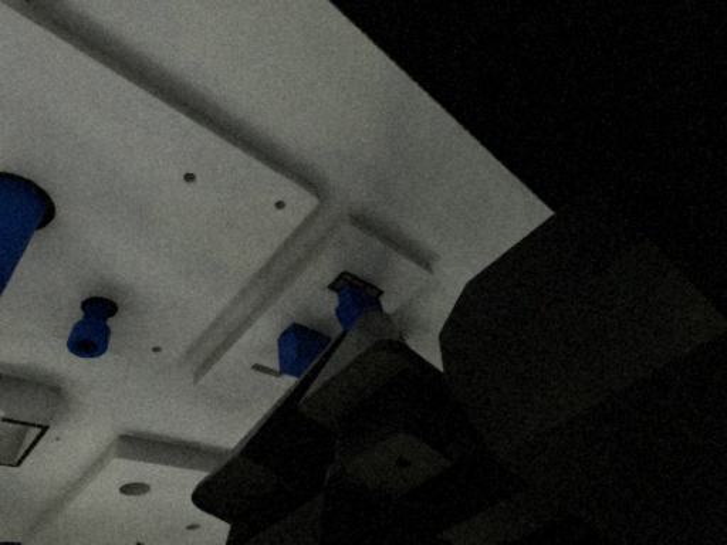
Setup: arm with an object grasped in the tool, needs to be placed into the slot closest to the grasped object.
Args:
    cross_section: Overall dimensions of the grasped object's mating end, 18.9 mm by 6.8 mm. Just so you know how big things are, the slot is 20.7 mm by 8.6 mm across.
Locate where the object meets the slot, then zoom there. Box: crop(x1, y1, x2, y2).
crop(290, 200, 440, 350)
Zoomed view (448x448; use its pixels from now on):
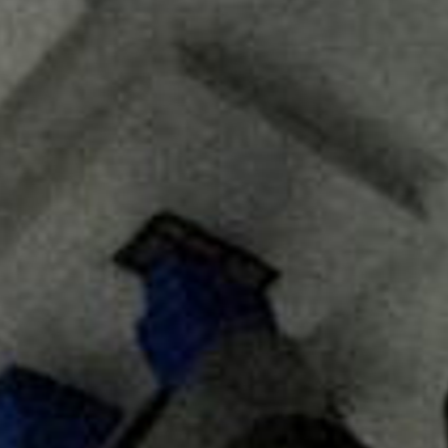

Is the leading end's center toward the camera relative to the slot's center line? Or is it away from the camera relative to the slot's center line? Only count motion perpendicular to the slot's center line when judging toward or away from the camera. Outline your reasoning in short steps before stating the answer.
Leading end at [206, 284], slot at [199, 266]
Gap along the axis ≈ 6.1 mm
Pushed straight in, it lands at [198, 254]
Its miss has a component of 12.4 px toward the camera
Scale that way ≈ 4.88 px/mm
Offset = 12.4 / 4.88 = 2.5 mm
=> toward
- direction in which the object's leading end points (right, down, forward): [-0.18, -0.68, 0.71]
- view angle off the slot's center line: 46 deg
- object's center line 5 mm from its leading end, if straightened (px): [212, 310]
